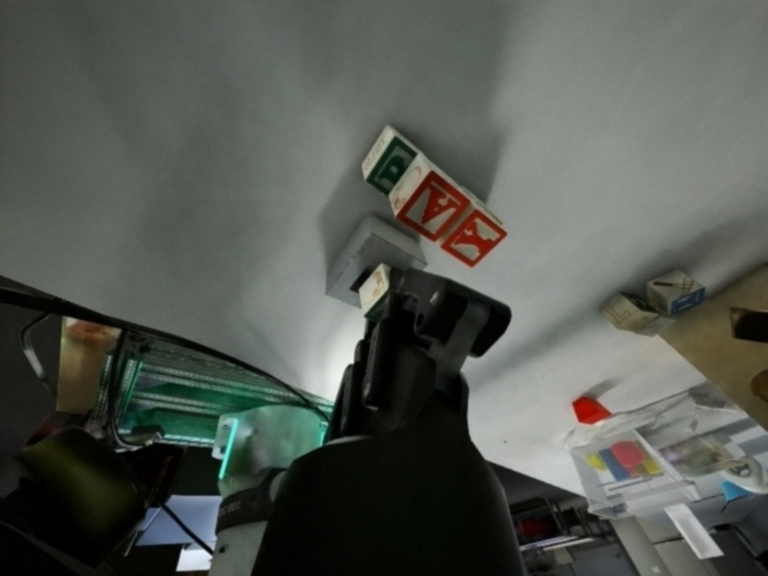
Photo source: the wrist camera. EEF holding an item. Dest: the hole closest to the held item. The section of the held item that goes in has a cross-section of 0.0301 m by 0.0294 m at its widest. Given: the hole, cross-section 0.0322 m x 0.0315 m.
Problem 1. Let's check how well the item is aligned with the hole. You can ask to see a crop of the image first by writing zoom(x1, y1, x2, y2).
zoom(320, 230, 440, 350)
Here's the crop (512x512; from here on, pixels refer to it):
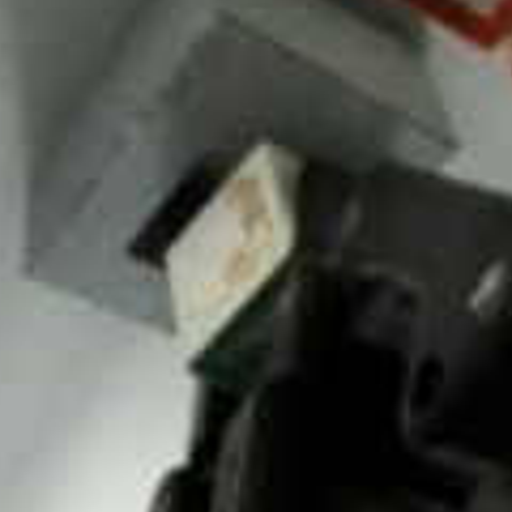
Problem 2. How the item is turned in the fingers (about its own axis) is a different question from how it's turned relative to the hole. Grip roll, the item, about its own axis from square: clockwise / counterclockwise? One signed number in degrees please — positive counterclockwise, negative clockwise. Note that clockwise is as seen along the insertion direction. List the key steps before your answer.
Across its leading end, its midline runs from (228, 285) to (327, 173)
Square in the fingers, that would run from (241, 290) to (314, 167)
So it's rolled about 11° clockwise
Answer: -11
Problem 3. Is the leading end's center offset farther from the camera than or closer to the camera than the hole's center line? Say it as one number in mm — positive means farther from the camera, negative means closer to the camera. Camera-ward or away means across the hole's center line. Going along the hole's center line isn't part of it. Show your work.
Leading end at (276, 231), hole at (242, 230)
Gap along the axis ≈ 2.8 mm
Pushed straight in, it lands at (274, 221)
Its miss has a component of 2.9 px closer to the camera
Scale that way ≈ 4.18 px/mm
Offset = 2.9 / 4.18 = 0.7 mm
Answer: -0.7
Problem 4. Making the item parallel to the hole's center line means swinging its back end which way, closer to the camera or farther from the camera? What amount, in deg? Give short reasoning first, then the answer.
If it were straight, the item would be seen about 40° from end-on
It's seen about 39° from end-on
Its back end leans 40 - 39 = 1° closer to the camera, so its leading end points farther from the camera
Answer: farther, 1 degree
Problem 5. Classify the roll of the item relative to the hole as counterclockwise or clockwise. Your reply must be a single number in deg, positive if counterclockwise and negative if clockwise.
-3
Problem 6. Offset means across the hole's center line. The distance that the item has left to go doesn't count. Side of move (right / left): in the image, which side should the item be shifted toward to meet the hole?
Left
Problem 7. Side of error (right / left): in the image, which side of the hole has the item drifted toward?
Right
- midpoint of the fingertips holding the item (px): (307, 271)
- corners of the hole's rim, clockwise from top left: (218, 132), (363, 206), (263, 315), (122, 253)
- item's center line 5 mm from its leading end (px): (282, 248)
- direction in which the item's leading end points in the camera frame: [-0.19, -0.61, 0.77]
